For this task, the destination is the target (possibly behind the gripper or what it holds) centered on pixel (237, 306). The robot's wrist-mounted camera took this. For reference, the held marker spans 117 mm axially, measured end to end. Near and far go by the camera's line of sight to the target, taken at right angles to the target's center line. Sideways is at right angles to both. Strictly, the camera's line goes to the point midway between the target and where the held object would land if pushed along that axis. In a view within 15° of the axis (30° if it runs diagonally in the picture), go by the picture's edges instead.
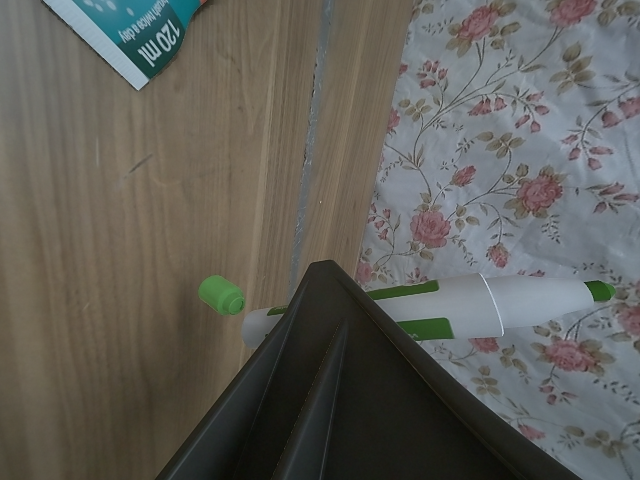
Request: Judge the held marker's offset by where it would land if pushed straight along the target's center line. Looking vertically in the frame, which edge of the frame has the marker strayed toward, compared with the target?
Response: The bottom edge
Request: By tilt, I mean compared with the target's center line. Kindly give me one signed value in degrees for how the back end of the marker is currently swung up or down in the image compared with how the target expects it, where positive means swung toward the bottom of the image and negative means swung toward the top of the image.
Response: -27°
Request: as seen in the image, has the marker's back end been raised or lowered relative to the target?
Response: it's been raised.
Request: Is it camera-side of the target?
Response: Yes.
